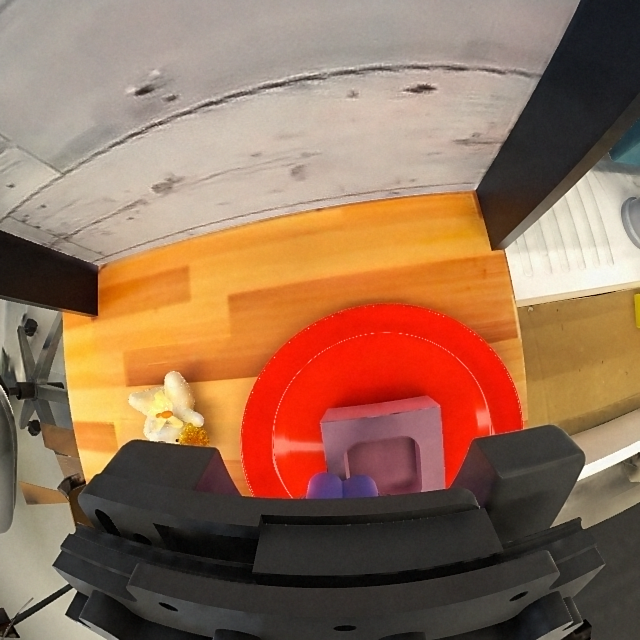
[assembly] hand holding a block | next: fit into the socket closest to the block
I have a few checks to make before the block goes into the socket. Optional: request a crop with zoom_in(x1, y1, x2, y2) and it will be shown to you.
zoom_in(210, 370, 450, 610)
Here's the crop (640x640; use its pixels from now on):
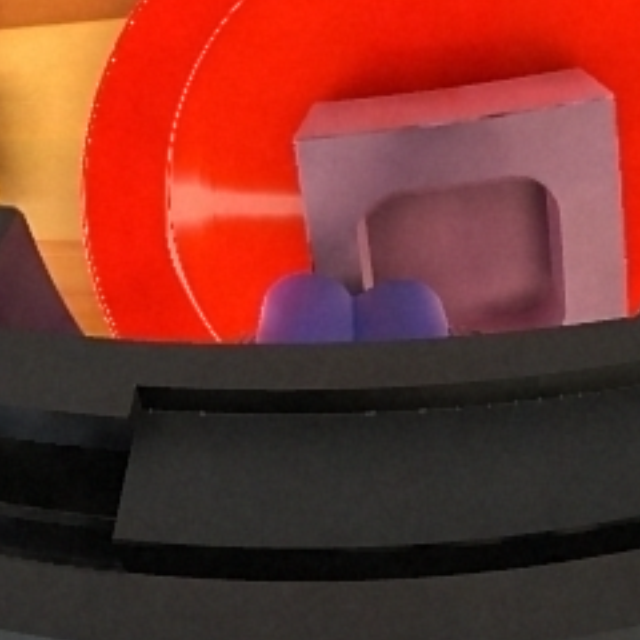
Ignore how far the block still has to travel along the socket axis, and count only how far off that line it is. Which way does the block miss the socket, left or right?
left
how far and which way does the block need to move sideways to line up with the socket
22.9 mm right
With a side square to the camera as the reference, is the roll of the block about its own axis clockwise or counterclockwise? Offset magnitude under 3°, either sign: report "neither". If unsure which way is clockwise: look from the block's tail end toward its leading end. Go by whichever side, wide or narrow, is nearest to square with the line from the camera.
Clockwise
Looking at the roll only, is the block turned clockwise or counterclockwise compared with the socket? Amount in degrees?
13° clockwise
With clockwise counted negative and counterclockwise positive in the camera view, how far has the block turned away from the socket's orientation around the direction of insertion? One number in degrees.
-13°
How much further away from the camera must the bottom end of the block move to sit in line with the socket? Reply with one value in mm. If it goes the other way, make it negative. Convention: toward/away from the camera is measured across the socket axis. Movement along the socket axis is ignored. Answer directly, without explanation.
-13.7
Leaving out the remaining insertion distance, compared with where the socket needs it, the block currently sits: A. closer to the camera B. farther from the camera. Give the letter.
B
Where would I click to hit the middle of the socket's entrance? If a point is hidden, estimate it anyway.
(464,276)
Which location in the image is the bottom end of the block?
(348,353)
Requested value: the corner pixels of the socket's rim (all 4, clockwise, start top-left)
(352,195), (556,168), (568,347), (374,371)
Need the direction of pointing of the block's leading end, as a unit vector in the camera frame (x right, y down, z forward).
[0.05, 0.11, 0.99]
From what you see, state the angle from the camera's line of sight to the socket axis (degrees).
23
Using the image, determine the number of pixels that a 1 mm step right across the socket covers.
4.9
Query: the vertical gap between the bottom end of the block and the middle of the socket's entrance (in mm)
9.6
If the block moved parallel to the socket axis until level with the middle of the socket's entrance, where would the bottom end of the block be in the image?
(352,333)
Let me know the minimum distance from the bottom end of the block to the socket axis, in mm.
26.7
